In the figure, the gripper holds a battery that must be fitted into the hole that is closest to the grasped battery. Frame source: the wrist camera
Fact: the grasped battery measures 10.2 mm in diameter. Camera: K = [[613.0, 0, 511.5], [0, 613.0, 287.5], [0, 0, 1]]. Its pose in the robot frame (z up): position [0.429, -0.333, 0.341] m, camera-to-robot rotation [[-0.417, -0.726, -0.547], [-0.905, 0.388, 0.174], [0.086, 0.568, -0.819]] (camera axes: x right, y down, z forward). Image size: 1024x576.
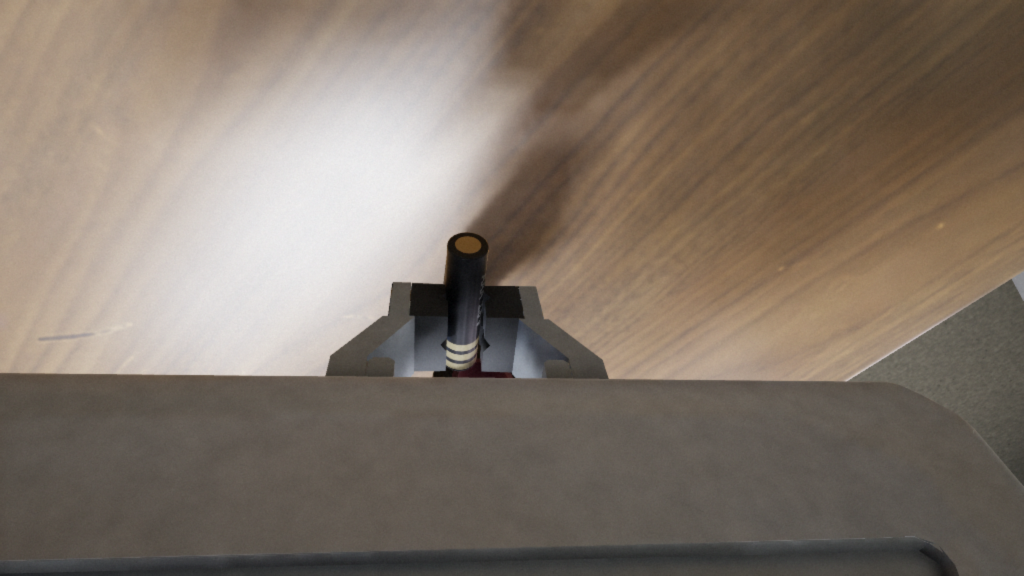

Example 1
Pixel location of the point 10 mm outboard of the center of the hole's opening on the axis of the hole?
(487, 353)

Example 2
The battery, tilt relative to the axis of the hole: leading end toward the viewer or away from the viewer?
Away

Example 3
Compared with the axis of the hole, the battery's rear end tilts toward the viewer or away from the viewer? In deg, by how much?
Toward, 10.2 deg

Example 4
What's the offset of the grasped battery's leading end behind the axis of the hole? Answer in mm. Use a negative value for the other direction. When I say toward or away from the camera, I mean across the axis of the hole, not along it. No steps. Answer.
3.4

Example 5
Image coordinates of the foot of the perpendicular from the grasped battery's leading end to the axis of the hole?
(484, 372)

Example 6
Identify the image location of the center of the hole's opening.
(483, 379)

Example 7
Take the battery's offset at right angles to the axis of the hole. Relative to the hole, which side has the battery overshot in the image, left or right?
Left

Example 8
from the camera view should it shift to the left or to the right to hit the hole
to the right

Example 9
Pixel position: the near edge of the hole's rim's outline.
(480, 396)

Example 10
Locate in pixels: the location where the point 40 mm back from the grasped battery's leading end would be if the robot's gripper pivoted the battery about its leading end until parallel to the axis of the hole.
(476, 243)

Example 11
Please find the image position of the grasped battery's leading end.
(458, 360)

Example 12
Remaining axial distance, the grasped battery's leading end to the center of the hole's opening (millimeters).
2.8 mm

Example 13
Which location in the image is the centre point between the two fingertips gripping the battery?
(463, 302)

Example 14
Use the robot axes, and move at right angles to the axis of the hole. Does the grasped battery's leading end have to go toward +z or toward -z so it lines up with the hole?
+z

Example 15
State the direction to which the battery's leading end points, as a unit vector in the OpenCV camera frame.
[-0.11, 0.71, 0.69]

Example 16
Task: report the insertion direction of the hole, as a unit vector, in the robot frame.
[-0.83, 0.56, 0.00]

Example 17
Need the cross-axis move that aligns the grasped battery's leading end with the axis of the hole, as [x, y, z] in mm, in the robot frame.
[-4.1, -6.1, 4.5]

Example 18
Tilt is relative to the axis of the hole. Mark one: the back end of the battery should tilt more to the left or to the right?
right

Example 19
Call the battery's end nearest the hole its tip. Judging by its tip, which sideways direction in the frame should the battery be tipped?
Left

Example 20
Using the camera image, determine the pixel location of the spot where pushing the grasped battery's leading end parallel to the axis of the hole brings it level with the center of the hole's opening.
(457, 367)

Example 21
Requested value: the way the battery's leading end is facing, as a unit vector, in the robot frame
[-0.85, 0.50, -0.17]
